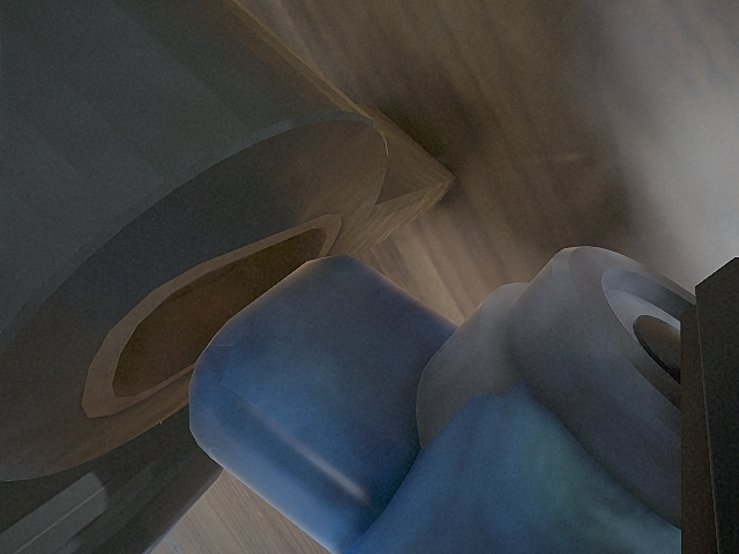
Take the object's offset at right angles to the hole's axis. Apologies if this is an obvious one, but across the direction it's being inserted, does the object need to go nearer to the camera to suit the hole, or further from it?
further
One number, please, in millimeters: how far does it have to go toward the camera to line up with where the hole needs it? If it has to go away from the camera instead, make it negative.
-2.9 mm
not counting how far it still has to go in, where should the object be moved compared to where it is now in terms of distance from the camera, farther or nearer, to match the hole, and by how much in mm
farther, 2.9 mm
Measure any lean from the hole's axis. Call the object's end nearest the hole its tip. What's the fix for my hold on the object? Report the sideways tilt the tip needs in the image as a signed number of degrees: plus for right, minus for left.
9°
